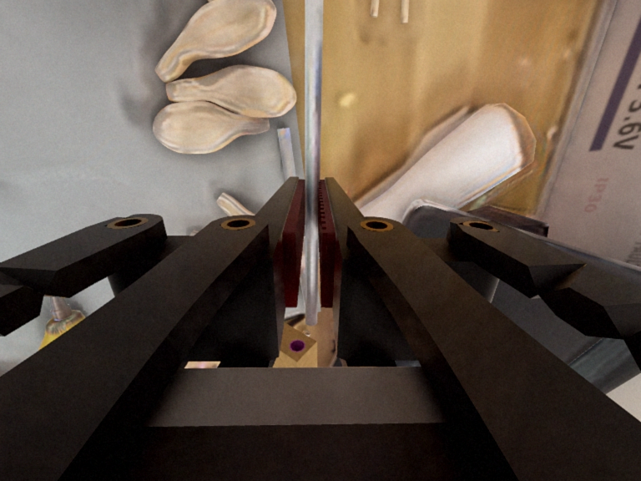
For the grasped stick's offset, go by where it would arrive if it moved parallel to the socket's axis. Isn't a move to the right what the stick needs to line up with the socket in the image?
No
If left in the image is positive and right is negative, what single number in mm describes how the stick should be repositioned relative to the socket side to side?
+8.3 mm
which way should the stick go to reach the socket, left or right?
left
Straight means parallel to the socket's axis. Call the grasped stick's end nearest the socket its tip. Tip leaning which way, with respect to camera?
Toward the camera.
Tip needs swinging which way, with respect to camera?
Away from the camera.
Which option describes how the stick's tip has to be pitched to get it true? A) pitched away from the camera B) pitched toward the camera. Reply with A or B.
A
